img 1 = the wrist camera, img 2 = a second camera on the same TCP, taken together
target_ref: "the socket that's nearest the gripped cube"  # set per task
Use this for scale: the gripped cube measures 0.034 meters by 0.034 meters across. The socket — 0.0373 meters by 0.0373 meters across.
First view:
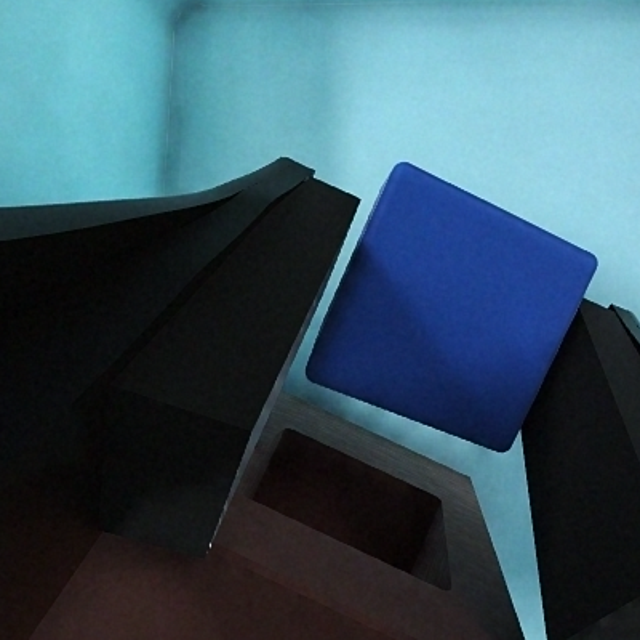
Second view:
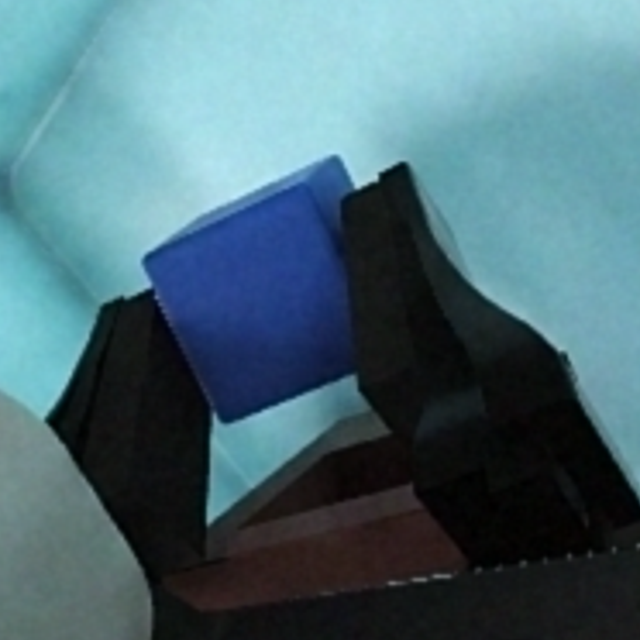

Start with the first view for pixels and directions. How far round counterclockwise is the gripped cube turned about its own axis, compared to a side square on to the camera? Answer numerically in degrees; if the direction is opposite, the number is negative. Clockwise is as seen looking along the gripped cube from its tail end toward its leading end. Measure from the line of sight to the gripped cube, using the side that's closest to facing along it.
13

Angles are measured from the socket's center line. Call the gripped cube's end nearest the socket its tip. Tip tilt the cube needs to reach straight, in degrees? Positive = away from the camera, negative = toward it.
-9°

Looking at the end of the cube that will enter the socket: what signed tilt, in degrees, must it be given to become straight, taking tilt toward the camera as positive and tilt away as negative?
9°

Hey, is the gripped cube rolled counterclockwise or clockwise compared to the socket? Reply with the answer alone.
counterclockwise
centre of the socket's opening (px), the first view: (350, 491)
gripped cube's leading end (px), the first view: (399, 384)
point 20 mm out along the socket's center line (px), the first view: (397, 387)
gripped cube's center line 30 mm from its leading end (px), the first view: (467, 233)
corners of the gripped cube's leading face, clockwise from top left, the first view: (319, 328), (460, 385), (509, 460), (299, 381)
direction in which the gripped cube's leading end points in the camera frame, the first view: [-0.41, 0.91, 0.07]
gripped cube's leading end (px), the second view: (322, 361)
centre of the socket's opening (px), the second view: (363, 466)
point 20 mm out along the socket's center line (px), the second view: (323, 365)
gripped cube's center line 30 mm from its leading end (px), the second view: (253, 220)
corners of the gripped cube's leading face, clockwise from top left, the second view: (267, 361), (412, 300), (391, 361), (220, 431)
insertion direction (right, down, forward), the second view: [0.38, 0.92, -0.10]
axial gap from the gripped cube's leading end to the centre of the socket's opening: 20.7 mm
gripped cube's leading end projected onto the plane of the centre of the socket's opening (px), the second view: (364, 466)
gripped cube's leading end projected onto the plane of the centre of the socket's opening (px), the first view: (351, 491)

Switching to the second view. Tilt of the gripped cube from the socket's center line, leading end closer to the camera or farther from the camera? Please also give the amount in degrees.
farther, 8°

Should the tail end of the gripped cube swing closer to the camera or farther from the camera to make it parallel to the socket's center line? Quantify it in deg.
farther, 8°

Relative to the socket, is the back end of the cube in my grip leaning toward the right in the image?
No

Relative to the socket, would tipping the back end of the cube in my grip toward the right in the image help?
Yes
